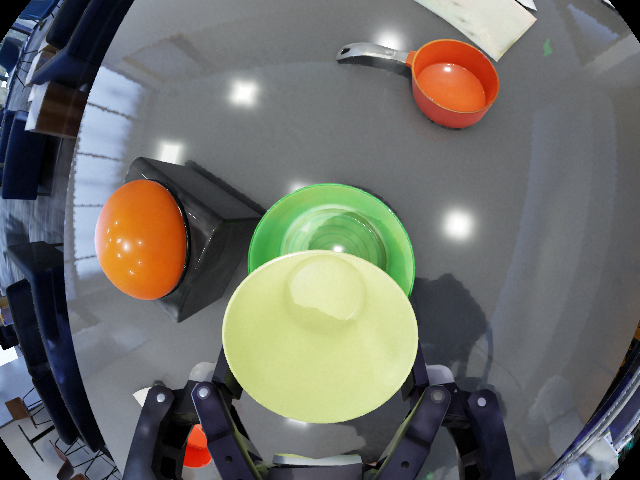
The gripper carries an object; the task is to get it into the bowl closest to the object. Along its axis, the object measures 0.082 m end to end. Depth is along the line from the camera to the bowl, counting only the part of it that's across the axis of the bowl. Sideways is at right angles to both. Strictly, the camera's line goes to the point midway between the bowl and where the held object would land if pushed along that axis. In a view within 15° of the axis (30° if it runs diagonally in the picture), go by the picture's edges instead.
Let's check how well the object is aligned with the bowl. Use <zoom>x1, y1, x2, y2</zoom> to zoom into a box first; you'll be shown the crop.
<zoom>180, 120, 510, 450</zoom>
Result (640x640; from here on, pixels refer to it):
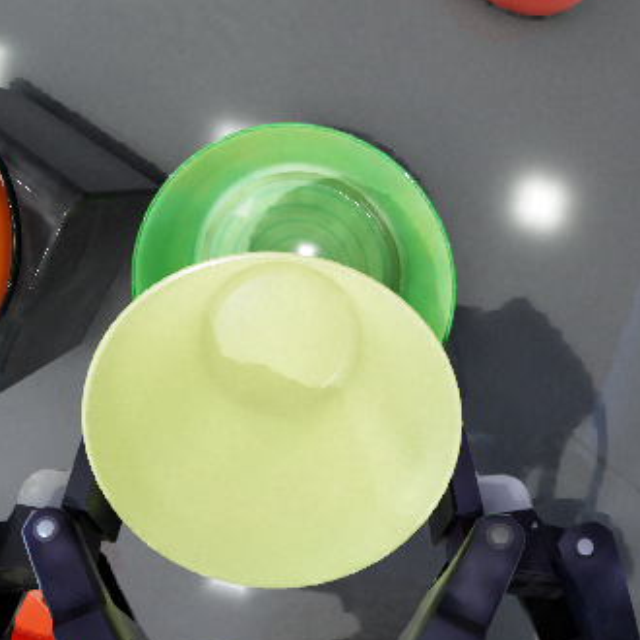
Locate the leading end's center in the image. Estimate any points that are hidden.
(280, 338)
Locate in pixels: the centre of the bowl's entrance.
(287, 291)
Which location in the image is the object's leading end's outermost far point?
(246, 399)
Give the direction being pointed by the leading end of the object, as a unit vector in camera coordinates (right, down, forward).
[0.04, -0.06, 1.00]
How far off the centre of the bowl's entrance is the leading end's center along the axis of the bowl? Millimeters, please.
Unclear when looking along the axis: about 0 to 12 mm. A side view would help.
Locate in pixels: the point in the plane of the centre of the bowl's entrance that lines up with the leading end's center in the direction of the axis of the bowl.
(281, 335)
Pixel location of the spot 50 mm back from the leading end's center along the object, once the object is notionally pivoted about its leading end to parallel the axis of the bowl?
(251, 394)
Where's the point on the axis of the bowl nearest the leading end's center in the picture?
(286, 294)
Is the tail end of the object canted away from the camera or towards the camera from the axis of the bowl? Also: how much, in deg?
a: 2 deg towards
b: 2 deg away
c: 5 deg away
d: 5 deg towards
d
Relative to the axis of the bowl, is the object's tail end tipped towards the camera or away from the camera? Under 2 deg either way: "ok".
Towards
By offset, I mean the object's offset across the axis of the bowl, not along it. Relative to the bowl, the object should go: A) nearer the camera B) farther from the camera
A
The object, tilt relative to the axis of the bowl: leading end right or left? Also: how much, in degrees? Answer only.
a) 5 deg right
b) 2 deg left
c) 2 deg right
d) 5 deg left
d
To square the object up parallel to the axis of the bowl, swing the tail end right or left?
Left
